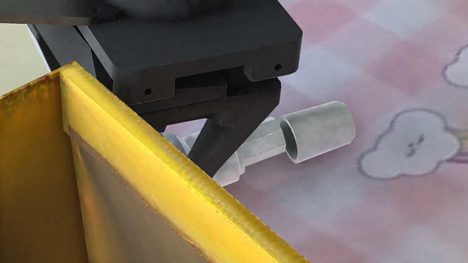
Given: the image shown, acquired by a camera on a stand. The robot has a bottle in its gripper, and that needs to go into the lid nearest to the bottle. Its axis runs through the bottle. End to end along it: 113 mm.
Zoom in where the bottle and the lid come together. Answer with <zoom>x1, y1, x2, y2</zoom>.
<zoom>200, 80, 300, 180</zoom>
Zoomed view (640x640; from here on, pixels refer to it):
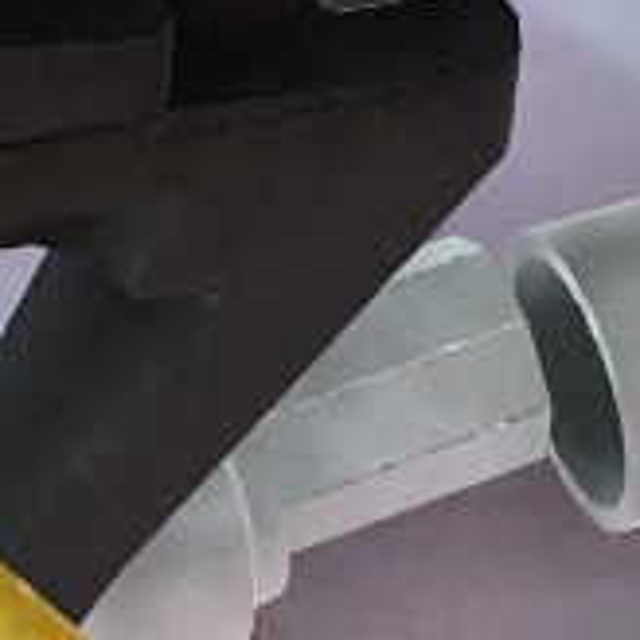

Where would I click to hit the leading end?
(500, 345)

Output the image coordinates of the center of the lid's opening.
(569, 382)

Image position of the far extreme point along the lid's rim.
(532, 394)

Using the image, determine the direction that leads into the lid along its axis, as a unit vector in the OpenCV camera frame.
[0.92, -0.30, 0.27]

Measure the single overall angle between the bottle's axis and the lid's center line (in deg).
2
